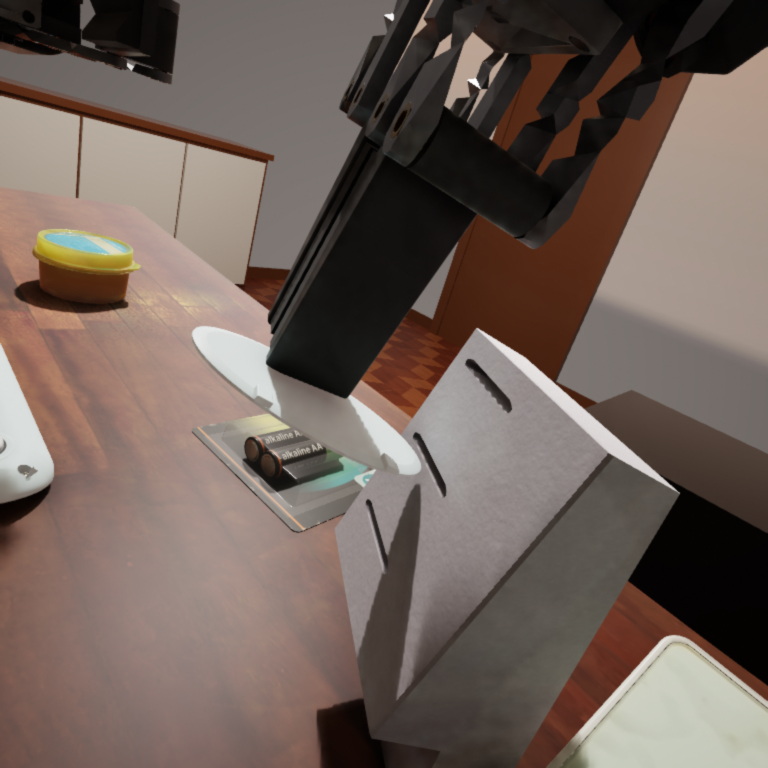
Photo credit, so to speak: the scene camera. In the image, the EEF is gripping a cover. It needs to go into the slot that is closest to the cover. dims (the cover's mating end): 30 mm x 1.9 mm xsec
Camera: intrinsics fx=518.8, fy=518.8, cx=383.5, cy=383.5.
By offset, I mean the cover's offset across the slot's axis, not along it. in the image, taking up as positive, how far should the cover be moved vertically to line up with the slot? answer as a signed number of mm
+0.9 mm
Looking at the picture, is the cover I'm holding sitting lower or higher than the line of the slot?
lower
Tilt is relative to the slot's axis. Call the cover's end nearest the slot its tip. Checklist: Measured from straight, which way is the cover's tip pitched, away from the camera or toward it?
The tip is pitched 4° away from the camera.
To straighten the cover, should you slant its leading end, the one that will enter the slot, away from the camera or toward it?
toward
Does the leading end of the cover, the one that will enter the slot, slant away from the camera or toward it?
away
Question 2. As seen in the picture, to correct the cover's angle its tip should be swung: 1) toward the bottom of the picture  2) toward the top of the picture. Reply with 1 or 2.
2
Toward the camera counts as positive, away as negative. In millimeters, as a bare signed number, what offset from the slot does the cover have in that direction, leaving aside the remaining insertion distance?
-2.2
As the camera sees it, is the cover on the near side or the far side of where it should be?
the far side
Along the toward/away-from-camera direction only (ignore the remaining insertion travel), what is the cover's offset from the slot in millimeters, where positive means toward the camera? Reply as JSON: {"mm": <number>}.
{"mm": -2.2}
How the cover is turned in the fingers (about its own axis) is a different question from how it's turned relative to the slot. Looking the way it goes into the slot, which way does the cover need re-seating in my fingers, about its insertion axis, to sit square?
Clockwise
